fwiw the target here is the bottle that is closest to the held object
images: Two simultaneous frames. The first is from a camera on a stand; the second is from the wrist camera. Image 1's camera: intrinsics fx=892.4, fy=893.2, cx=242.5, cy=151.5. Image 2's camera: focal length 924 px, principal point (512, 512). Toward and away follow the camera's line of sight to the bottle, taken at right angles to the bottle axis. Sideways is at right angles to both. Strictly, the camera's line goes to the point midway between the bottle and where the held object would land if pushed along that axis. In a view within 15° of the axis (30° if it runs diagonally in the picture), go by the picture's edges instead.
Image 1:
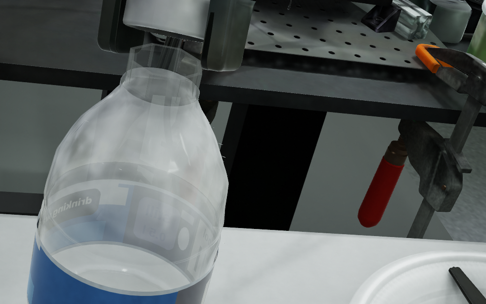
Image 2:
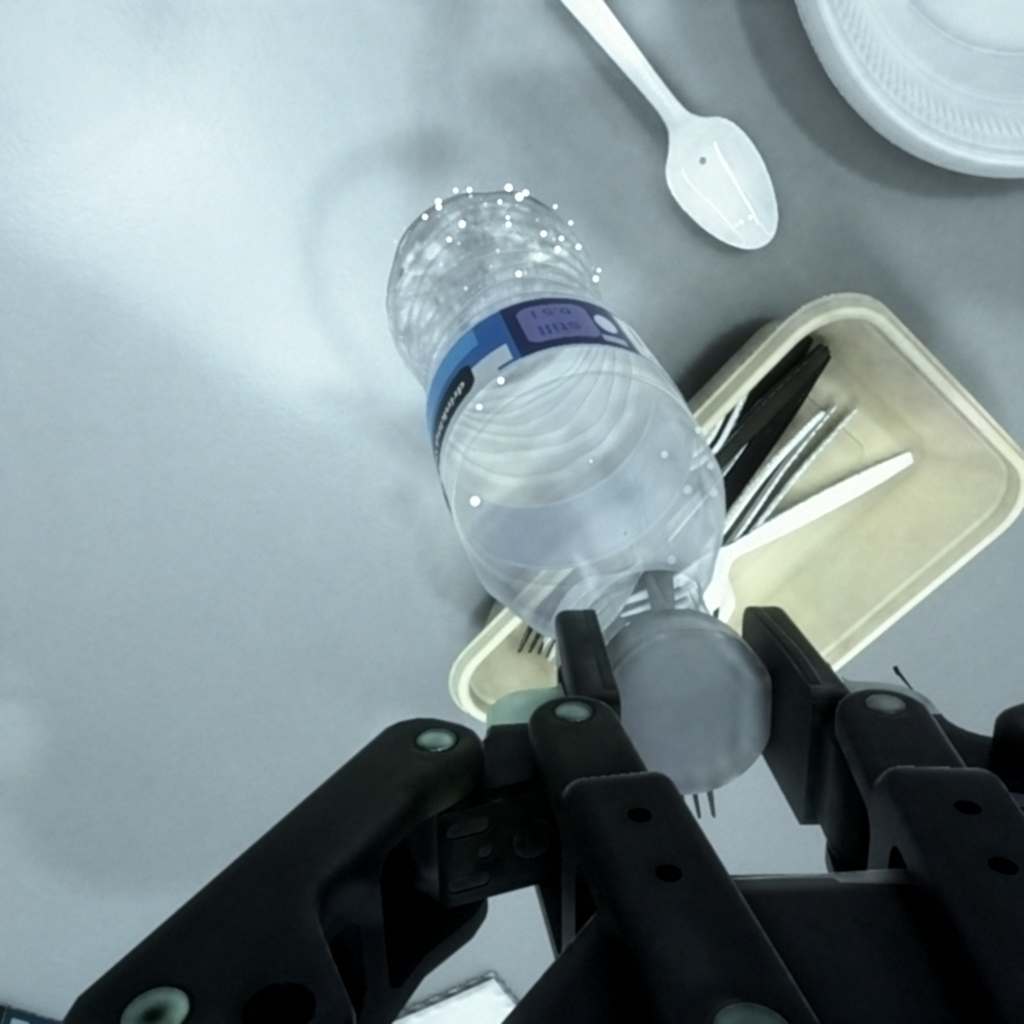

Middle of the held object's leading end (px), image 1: (170, 34)
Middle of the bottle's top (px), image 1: (165, 60)
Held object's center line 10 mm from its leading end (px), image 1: (176, 1)
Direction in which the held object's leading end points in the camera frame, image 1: [-0.20, 0.98, 0.06]
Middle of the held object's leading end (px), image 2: (673, 687)
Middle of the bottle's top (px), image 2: (659, 652)
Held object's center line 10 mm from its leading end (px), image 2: (685, 709)
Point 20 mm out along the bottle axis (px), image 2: (698, 733)
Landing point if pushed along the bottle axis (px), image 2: (657, 652)
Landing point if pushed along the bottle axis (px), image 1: (164, 60)

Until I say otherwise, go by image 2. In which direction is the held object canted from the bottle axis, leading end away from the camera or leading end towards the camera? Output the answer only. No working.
Away

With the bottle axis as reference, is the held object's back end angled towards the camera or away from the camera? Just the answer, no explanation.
Towards

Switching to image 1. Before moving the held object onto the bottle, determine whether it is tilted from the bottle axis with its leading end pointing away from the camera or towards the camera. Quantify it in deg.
Towards, 26°

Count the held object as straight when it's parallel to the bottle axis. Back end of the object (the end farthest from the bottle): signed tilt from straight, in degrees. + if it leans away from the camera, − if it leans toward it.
26°

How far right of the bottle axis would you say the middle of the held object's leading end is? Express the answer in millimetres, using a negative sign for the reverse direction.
-0.4
